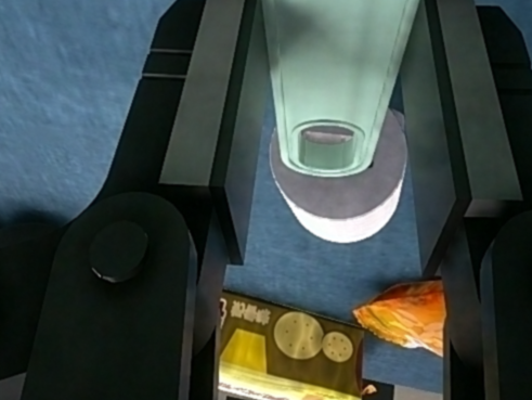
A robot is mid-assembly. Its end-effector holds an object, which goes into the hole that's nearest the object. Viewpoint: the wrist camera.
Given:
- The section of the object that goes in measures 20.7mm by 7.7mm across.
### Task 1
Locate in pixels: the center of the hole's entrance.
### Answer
[337, 149]

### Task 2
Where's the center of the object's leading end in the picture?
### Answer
[325, 162]

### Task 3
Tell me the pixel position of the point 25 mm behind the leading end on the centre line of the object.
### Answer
[329, 115]

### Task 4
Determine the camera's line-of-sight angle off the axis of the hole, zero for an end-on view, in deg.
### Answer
17

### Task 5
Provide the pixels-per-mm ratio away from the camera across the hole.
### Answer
3.3

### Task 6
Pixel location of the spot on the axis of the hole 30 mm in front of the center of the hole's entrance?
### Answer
[331, 113]

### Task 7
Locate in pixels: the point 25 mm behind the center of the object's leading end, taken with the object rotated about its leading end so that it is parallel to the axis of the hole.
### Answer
[316, 128]

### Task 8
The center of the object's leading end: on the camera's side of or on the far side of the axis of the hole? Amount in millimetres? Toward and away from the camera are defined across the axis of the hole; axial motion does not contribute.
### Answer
12.0 mm to the camera's side

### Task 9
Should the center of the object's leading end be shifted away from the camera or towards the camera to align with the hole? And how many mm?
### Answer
12.0 mm away

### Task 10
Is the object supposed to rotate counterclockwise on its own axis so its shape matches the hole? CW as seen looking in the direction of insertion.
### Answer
no

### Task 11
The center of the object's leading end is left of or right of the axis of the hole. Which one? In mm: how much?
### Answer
4.0 mm left

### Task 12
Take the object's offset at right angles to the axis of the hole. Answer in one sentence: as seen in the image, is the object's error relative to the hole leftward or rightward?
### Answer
Its error is leftward.

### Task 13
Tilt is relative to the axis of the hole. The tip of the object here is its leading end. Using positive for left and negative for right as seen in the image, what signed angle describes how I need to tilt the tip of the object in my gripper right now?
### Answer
-7°

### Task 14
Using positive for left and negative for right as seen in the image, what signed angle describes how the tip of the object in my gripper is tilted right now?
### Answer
7°
